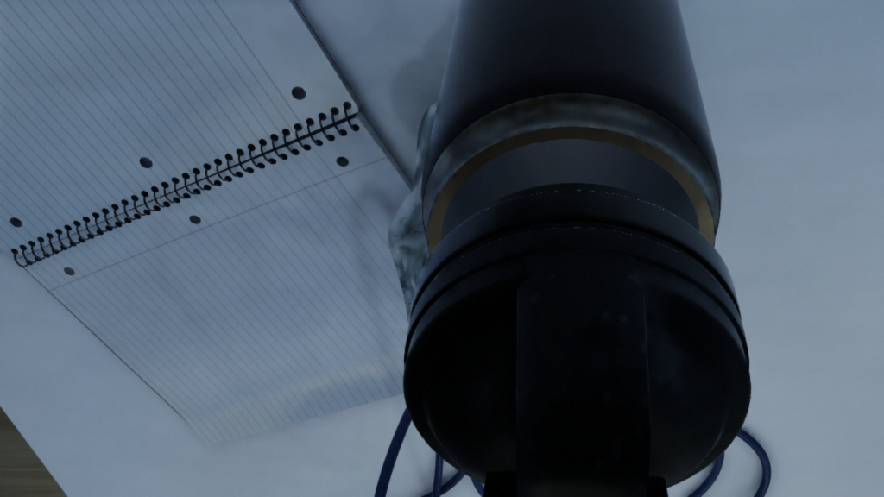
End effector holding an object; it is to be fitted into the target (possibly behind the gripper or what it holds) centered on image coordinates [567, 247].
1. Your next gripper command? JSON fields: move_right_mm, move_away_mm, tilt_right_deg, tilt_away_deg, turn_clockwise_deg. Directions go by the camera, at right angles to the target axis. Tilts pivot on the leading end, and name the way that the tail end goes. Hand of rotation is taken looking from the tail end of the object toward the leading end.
{"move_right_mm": -0.6, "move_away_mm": 2.9, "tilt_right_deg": 0, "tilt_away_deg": 0, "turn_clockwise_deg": 0}
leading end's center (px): (570, 295)
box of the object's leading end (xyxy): [434, 182, 712, 387]
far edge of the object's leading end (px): (571, 387)
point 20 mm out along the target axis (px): (568, 296)
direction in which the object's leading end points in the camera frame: [0.11, -0.64, 0.76]
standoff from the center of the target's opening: 22.5 mm
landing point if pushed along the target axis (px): (570, 238)
